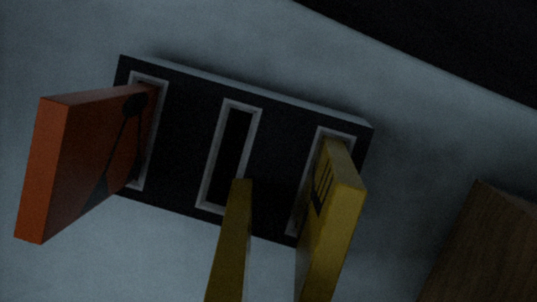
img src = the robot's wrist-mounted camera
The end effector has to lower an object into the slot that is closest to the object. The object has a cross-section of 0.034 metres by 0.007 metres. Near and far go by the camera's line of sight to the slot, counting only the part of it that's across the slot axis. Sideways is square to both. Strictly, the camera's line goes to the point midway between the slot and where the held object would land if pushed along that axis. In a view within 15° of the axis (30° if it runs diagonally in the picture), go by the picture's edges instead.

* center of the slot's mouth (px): (227, 159)
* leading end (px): (241, 224)
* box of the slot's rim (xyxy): [201, 104, 256, 212]
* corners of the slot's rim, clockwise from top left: (227, 104), (256, 112), (228, 212), (201, 204)
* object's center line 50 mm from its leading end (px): (233, 290)
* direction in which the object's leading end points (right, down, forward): [-0.01, -0.20, 0.98]
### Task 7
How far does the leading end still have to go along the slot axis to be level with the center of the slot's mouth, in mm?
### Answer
Unclear from nearly end-on: roughly 0 to 6 mm. A look from the side would help.
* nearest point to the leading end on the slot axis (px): (227, 160)
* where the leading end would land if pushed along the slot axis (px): (242, 222)
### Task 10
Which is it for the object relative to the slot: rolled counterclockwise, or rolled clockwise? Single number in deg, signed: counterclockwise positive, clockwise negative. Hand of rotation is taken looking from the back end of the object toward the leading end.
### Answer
+13.9
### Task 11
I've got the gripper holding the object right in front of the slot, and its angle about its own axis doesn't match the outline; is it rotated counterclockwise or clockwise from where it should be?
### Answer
It's rotated 13.9° counterclockwise from where it should be.
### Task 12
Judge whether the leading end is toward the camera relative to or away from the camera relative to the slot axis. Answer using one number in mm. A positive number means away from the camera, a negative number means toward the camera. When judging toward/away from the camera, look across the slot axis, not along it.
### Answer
+18
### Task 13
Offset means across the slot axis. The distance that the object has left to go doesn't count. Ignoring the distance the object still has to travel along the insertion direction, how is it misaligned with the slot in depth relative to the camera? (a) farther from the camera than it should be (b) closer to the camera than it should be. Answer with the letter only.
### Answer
a
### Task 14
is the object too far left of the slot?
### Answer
no
